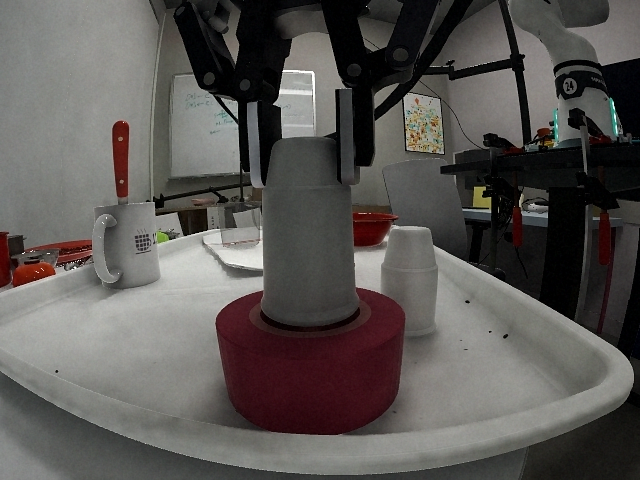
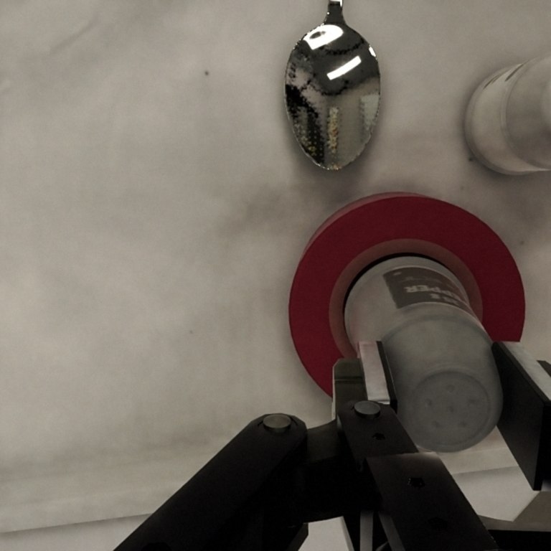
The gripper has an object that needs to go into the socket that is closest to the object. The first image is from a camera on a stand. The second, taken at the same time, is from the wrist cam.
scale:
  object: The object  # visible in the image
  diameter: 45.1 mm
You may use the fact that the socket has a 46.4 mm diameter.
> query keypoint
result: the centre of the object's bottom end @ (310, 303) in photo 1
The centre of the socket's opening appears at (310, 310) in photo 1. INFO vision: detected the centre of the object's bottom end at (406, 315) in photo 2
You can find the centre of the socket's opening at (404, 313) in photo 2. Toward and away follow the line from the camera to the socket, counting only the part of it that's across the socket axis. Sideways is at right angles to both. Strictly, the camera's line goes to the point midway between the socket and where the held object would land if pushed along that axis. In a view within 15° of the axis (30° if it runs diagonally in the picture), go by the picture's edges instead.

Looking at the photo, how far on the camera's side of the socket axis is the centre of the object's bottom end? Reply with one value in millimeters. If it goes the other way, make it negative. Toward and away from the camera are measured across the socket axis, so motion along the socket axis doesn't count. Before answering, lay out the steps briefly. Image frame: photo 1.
Photo 1: leading end at (310, 303), socket at (310, 310)
Photo 2: leading end at (406, 315), socket at (404, 313)
Let g be the gap along the axis, d the offset away from photo 1's camera, and s the offset to the right in photo 1
s ≈ 0.1 mm
In photo 1 it looks 3.2 mm out along the axis: 0.93 g + 0.37 d = 3.2
In photo 2 it looks 0.8 mm out along the axis: 0.27 g - 0.95 d + 0.16 s = 0.8
Solving: g = 3.4 mm, d = 0.1 mm
Final answer: -0.1
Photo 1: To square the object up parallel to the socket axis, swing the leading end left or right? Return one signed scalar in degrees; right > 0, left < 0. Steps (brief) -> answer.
Leading end at (310, 303)
50 mm back along its center line: (306, 193)
If it were straight, that would be at (306, 193)
The difference has a component of 0.3 px right
At about 2.34 px/mm, that's 0.3 / 2.34 = 0.1 mm
Its back end leans asin(0.1 / 50) = 0° that way
Final answer: 0
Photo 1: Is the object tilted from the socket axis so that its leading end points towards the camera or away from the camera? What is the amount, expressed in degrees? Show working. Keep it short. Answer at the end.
If it were straight, the object would be seen about 70° from end-on
It's seen about 65° from end-on
Its back end leans 70 - 65 = 5° towards the camera, so its leading end points away from the camera
Final answer: 5° away
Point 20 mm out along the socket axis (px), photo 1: (308, 268)
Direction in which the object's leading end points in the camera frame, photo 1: [0.02, 0.98, 0.21]
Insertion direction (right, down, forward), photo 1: [0.03, 0.99, 0.14]
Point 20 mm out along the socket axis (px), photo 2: (411, 328)
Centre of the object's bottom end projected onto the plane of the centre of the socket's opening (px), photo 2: (405, 313)
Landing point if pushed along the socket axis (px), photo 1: (310, 310)
